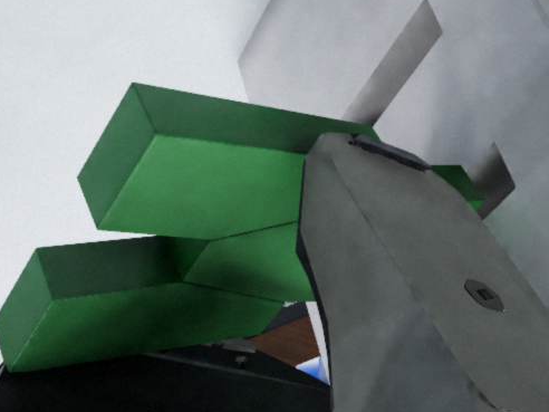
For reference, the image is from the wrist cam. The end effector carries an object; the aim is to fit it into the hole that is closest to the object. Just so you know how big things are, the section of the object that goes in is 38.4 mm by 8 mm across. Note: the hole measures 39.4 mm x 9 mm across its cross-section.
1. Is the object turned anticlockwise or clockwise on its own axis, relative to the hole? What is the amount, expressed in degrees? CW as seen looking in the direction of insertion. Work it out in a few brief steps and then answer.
Across its leading end, its midline runs from [415, 215] to [439, 252]
Matched to the hole, that would run from [417, 213] to [437, 253]
So it's rolled about 8° anticlockwise
=> Anticlockwise, 8°
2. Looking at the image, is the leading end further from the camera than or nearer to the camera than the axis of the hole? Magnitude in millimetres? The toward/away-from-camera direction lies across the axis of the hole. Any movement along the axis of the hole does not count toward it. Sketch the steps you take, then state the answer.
Leading end at [427, 233], hole at [441, 230]
Gap along the axis ≈ 3.3 mm
Pushed straight in, it lands at [443, 233]
Its miss has a component of 1.6 px nearer to the camera
Scale that way ≈ 3.57 px/mm
Offset = 1.6 / 3.57 = 0.4 mm
=> Nearer, 0.4 mm
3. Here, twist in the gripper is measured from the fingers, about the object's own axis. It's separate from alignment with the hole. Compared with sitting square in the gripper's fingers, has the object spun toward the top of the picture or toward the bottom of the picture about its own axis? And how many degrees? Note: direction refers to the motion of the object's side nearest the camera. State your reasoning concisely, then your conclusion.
Across its leading end, its midline runs from [415, 215] to [439, 252]
Square in the fingers, that would run from [417, 213] to [437, 254]
So it's rolled about 9° toward the top of the picture
=> Up, 9°
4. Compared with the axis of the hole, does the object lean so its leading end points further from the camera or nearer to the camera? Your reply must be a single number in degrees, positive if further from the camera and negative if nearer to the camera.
13
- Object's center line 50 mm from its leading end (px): [171, 237]
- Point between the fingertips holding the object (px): [276, 214]
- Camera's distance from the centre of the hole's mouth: 14.5 cm
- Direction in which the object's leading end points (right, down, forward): [0.68, 0.08, 0.73]
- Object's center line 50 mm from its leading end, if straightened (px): [132, 240]
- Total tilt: 13°
